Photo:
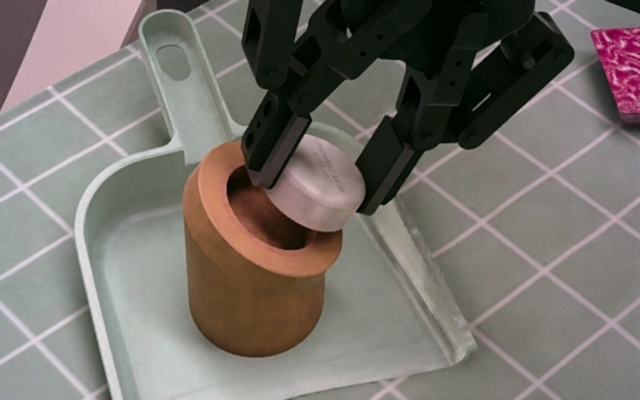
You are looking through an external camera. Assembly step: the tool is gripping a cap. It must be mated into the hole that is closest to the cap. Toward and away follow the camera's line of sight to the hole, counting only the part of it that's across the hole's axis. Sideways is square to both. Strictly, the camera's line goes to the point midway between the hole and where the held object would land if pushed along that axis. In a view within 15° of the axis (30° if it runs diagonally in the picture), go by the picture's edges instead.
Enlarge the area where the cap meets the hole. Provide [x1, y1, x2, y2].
[190, 100, 410, 320]
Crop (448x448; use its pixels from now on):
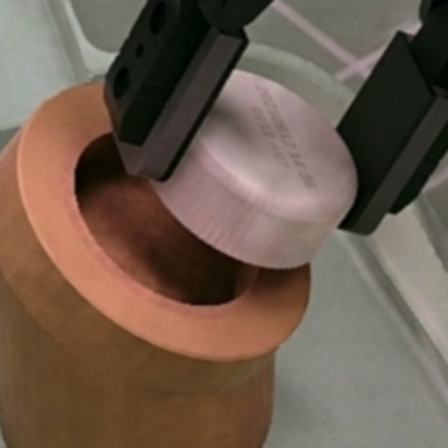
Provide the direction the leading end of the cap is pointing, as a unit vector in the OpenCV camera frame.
[-0.49, 0.69, 0.53]
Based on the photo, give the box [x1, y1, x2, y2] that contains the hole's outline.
[74, 130, 260, 305]
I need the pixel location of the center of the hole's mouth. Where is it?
(168,216)
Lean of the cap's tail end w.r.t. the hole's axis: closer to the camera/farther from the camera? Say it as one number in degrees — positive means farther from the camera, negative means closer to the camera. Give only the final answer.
6
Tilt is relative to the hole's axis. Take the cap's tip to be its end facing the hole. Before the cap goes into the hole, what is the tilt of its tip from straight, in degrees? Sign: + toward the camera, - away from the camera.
+6°
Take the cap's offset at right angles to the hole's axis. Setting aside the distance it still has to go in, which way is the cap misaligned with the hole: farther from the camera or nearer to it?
Farther
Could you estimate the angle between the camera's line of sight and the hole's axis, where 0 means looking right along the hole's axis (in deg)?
50°
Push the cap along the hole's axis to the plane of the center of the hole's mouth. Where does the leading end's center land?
(217,211)
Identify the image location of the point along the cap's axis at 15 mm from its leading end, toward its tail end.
(270,140)
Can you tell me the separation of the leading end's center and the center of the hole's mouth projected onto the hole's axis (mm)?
6.2 mm
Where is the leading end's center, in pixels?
(233,193)
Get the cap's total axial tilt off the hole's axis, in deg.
8°
